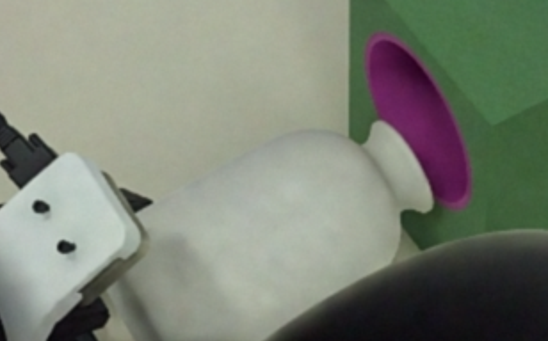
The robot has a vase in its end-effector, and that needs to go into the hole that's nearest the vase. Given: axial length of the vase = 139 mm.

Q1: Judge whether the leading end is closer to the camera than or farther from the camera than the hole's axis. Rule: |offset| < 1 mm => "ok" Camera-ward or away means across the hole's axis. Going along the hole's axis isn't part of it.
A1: farther
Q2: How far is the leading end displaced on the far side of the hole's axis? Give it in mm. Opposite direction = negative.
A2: +25
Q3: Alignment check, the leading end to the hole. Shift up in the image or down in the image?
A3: up
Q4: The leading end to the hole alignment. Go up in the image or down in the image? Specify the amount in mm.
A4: up, 15 mm
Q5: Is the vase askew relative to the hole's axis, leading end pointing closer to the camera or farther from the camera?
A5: closer
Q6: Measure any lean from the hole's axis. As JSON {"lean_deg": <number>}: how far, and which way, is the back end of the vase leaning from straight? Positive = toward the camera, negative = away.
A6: {"lean_deg": -4.4}
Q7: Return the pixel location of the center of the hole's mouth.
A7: (417, 121)
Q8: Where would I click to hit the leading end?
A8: (404, 165)
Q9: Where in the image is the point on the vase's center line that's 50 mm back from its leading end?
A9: (308, 219)
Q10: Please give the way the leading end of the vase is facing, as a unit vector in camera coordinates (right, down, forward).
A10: [0.86, -0.47, 0.19]
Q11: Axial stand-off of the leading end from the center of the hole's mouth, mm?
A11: 5 mm
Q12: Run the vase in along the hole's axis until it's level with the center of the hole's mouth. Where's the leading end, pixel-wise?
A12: (414, 160)
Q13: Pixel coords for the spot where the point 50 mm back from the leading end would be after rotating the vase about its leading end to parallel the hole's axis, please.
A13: (307, 212)
